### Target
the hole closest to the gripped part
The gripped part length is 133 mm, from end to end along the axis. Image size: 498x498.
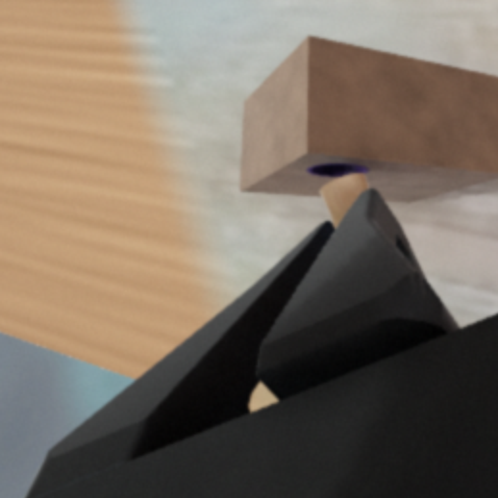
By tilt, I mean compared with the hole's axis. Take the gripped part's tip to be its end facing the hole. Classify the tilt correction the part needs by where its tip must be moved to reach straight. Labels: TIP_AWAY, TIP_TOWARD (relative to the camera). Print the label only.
TIP_TOWARD
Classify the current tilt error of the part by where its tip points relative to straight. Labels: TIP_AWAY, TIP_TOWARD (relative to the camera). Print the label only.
TIP_AWAY
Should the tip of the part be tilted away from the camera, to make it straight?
No
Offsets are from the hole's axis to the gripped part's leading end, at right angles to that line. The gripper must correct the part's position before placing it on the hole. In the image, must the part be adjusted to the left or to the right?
To the left
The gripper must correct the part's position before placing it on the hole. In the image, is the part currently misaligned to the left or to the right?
To the right
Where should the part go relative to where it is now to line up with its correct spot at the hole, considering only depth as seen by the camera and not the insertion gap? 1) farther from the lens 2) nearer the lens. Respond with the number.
1
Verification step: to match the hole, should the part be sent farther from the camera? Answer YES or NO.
YES
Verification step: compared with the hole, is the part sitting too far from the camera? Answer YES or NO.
NO
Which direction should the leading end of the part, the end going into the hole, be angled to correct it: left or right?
right
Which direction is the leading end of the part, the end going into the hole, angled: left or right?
left
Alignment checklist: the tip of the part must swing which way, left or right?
right
